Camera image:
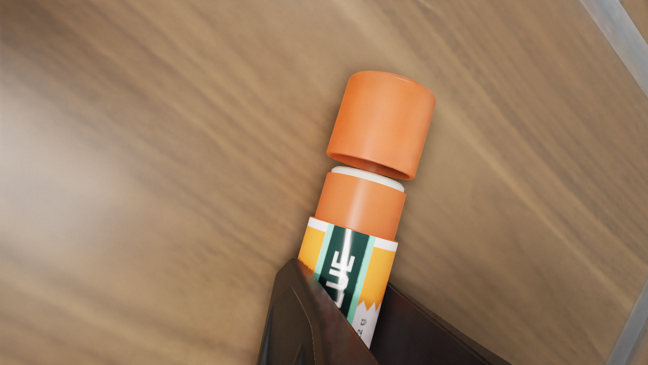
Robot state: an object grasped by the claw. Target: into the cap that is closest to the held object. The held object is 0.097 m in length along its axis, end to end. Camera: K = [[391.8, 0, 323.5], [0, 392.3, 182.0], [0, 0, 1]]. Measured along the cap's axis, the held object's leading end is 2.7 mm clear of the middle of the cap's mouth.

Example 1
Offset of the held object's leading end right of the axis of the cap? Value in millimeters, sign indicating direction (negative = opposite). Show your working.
Leading end at (368,176), cap at (369,166)
Gap along the axis ≈ 2.7 mm
Pushed straight in, it lands at (371,167)
Its miss has a component of 2.0 px right
Scale that way ≈ 3.32 px/mm
Offset = 2.0 / 3.32 = 0.6 mm
Answer: 0.6
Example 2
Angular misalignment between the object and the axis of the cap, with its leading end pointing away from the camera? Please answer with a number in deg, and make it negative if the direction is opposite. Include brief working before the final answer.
Leading end at (368,176)
30 mm back along its center line: (341,272)
If it were straight, that would be at (340,271)
The difference has a component of 0.5 px towards the camera
At about 0.52 px/mm, that's 0.5 / 0.52 = 1.0 mm
Its tail end leans asin(1.0 / 30) = 2° that way, so its leading end points away from the camera
Answer: 2
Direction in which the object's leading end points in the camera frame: [0.28, -0.96, 0.08]
